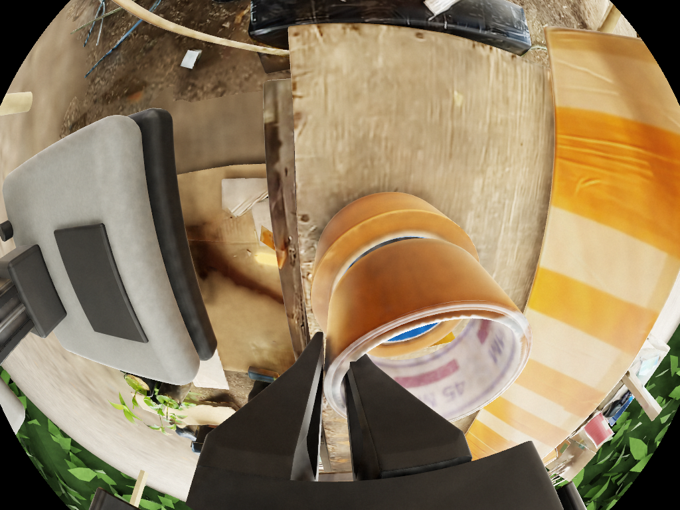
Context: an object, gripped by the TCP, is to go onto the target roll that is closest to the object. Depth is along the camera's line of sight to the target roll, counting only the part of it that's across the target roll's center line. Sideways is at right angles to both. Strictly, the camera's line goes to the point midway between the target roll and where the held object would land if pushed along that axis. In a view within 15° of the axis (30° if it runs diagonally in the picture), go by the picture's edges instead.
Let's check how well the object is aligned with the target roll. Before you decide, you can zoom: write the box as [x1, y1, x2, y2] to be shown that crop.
[240, 120, 520, 400]
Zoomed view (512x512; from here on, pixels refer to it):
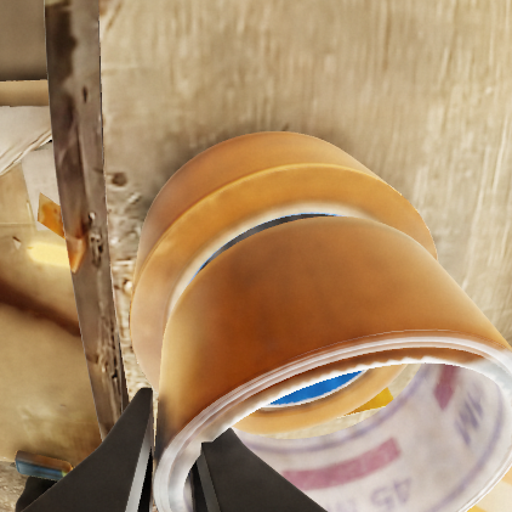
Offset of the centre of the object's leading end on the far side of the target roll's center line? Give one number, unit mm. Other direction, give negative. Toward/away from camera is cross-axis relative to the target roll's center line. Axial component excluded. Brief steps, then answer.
Leading end at [313, 356], target roll at [295, 325]
Gap along the axis ≈ 18.3 mm
Pushed straight on, it lands at [298, 320]
Its miss has a component of 2.5 px toward the camera
Scale that way ≈ 2.42 px/mm
Offset = 2.5 / 2.42 = 1.0 mm
Answer: -1.0
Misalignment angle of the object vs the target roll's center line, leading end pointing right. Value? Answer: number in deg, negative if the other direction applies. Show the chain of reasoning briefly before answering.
Leading end at [313, 356]
30 mm back along its center line: [334, 435]
If it were straight, that would be at [344, 431]
The difference has a component of 10.9 px left
At about 4.12 px/mm, that's 10.9 / 4.12 = 2.6 mm
Its rear end leans asin(2.6 / 30) = 5° that way, so its leading end points right
Answer: 5
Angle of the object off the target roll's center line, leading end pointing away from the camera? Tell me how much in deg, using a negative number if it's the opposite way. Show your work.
Leading end at [313, 356]
30 mm back along its center line: [334, 435]
If it were straight, that would be at [344, 431]
The difference has a component of 0.1 px away from the camera
At about 2.4 px/mm, that's 0.1 / 2.4 = 0.0 mm
Its rear end leans asin(0.0 / 30) = 0° that way
Answer: 0
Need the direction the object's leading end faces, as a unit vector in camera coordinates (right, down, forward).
[0.04, -0.47, 0.88]
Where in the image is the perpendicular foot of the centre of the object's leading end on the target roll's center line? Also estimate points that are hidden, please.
[310, 360]
